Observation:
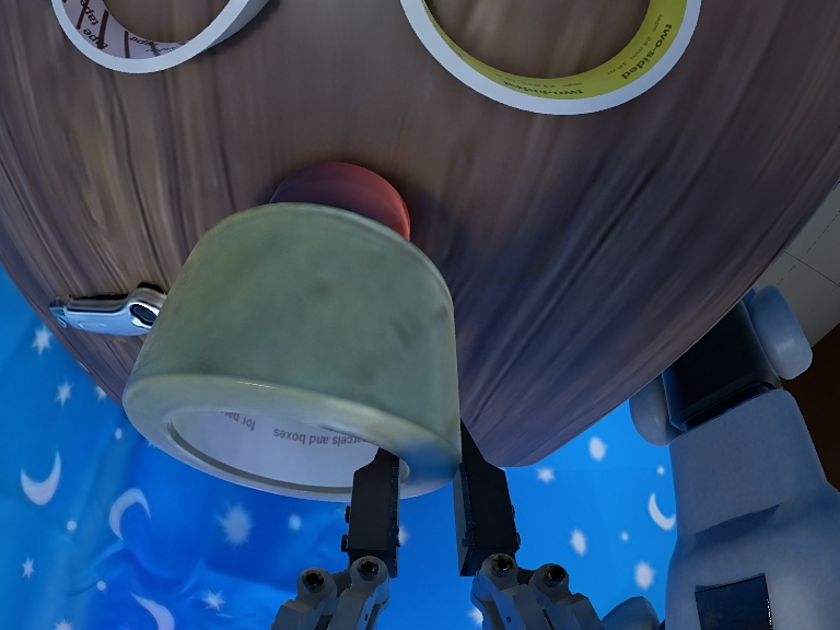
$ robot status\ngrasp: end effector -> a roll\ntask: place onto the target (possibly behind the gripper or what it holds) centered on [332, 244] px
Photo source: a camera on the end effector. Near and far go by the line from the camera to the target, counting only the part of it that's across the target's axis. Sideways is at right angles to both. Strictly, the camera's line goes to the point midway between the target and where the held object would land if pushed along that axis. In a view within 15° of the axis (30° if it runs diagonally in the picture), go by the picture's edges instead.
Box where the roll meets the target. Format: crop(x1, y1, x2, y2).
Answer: crop(30, 130, 490, 590)
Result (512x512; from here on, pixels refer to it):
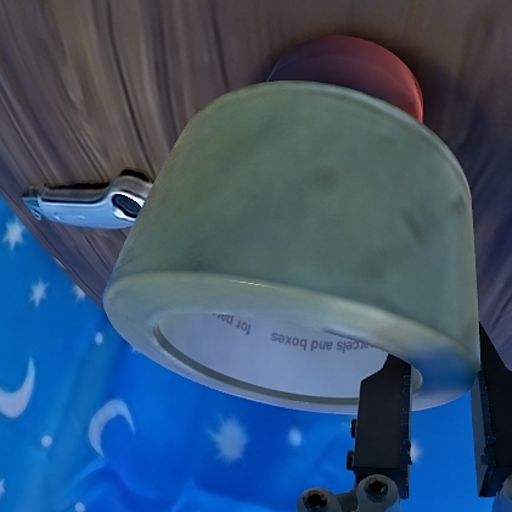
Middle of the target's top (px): (337, 127)
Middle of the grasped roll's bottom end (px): (317, 207)
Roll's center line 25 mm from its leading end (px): (304, 264)
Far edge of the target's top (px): (323, 179)
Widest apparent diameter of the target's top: 164 px
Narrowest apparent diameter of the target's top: 121 px
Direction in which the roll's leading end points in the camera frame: [0.01, -0.77, 0.64]
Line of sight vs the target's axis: 43 degrees
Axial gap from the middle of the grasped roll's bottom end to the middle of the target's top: 32.4 mm
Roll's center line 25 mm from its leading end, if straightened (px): (304, 265)
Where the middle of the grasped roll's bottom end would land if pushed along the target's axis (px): (332, 147)
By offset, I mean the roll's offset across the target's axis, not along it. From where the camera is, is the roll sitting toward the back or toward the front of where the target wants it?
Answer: back
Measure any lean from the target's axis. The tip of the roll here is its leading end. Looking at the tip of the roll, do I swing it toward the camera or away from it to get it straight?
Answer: Toward
